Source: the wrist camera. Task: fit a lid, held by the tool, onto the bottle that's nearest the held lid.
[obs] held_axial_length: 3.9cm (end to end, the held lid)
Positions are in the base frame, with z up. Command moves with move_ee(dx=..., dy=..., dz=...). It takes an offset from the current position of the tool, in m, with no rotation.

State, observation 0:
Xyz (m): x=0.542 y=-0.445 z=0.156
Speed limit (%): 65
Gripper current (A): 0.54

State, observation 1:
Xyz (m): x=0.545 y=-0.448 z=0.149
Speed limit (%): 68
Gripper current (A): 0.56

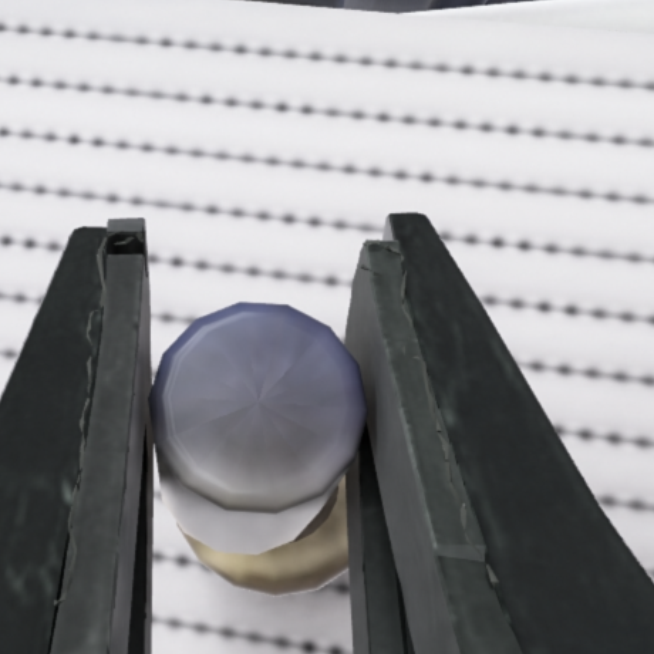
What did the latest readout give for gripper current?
0.56 A
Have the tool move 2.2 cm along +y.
move_ee(dx=0.000, dy=0.022, dz=0.000)
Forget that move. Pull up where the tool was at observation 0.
x=0.542 y=-0.445 z=0.156
